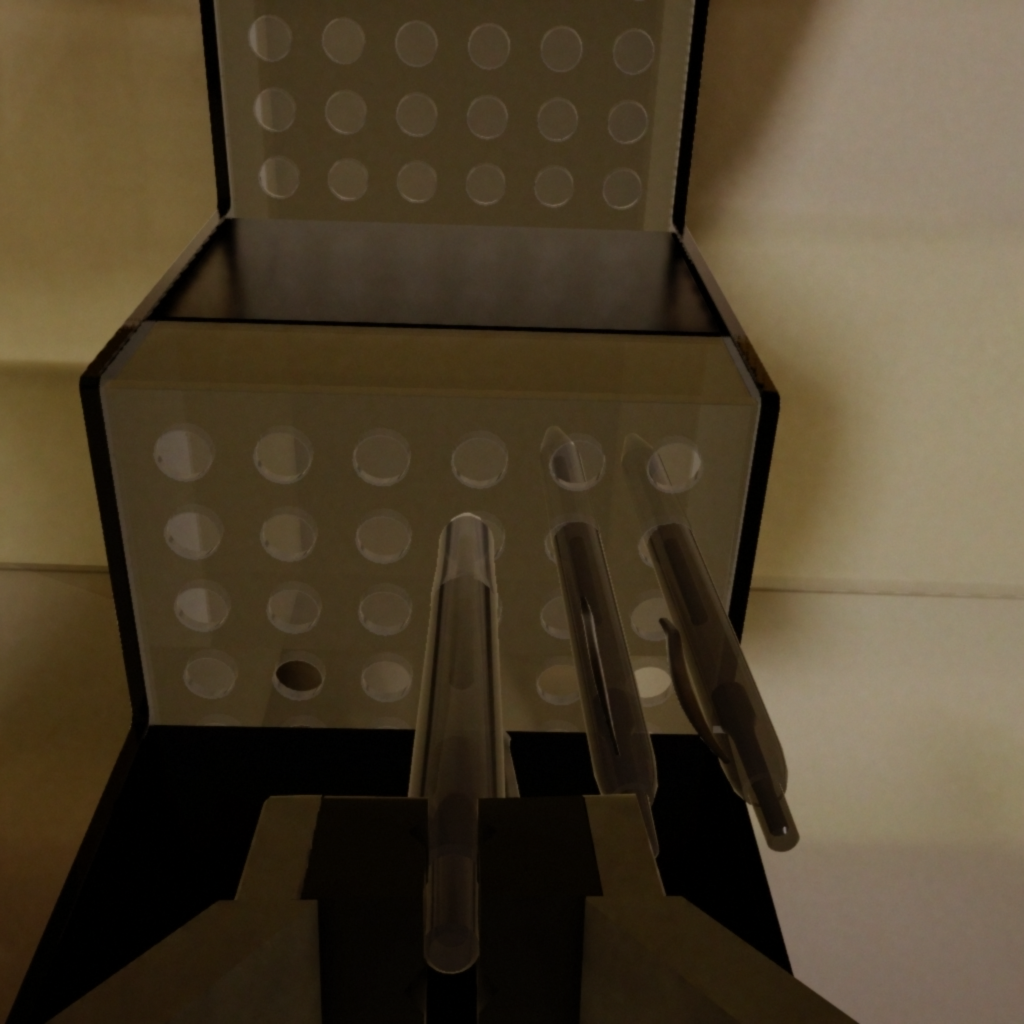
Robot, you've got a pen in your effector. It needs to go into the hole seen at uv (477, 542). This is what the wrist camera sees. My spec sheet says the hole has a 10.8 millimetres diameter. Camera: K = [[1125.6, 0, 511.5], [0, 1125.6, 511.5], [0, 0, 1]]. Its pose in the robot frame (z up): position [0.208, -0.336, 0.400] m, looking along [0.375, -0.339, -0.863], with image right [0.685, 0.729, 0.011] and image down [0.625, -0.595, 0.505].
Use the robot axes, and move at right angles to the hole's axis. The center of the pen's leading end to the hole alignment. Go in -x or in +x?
+x

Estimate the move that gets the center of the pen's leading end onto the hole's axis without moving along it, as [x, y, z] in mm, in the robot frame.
[8.0, -4.9, 0.0]

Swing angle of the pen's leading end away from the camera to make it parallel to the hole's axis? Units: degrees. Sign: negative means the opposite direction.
-15.9

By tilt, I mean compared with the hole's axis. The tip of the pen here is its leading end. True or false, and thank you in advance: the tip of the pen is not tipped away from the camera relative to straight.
False

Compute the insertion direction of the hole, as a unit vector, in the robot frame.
[0.00, 0.00, -1.00]

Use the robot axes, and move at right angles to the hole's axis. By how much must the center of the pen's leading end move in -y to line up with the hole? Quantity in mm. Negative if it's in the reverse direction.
5

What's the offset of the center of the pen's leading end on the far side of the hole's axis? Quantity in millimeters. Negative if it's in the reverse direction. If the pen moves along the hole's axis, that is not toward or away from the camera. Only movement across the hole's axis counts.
-9

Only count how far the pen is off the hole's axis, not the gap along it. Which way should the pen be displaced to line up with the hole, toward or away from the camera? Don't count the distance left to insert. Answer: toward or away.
away

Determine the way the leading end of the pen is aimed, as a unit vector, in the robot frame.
[0.19, -0.20, -0.96]

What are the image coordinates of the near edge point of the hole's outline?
(478, 520)

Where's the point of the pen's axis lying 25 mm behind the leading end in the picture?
(466, 554)

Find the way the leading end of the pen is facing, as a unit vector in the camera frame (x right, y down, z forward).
[-0.03, -0.25, 0.97]

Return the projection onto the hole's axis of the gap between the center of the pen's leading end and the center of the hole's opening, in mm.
6

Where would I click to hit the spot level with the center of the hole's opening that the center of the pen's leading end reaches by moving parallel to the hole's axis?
(468, 505)

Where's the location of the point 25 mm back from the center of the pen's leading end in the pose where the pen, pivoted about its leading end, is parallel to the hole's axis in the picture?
(464, 588)

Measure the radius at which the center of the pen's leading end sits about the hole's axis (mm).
9
